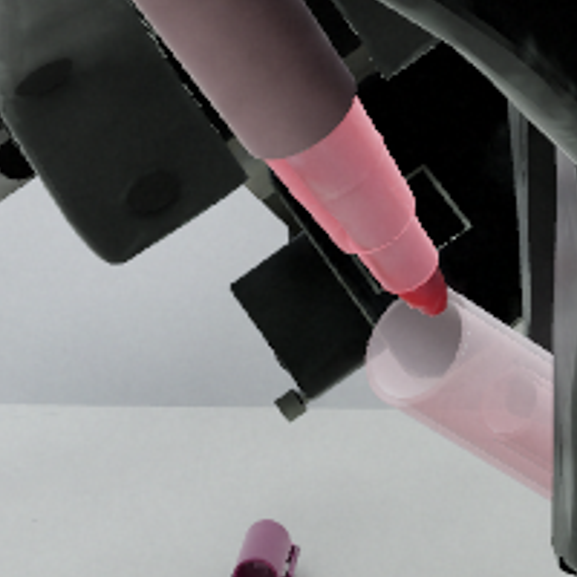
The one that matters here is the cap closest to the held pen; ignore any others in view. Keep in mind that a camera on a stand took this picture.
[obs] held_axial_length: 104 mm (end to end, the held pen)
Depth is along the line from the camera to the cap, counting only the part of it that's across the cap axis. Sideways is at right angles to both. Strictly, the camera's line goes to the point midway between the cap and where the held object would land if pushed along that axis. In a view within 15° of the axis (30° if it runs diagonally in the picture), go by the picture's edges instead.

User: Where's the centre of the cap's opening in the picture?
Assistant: [416, 344]

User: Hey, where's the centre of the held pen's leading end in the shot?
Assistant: [440, 309]

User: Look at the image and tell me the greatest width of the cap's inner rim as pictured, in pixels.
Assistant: 112 px

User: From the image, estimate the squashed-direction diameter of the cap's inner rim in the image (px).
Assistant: 79 px

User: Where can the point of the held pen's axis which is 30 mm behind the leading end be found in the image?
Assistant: [280, 82]

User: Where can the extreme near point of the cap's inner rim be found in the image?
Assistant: [450, 366]

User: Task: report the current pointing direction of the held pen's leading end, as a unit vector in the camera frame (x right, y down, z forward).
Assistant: [0.44, 0.62, 0.66]

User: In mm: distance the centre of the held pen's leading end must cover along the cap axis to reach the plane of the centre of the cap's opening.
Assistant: 0.8 mm

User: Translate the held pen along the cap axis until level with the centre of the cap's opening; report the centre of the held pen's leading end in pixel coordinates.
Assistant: [445, 313]

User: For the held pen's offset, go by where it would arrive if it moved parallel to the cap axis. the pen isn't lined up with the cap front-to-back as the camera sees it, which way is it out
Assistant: forward, toward the camera

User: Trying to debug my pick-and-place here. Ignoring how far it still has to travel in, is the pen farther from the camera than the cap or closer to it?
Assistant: Closer

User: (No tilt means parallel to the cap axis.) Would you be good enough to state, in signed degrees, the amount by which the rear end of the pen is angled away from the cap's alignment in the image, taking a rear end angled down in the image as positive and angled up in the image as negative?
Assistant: -17.2°

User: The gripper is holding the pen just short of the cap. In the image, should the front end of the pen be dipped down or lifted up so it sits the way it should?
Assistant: up
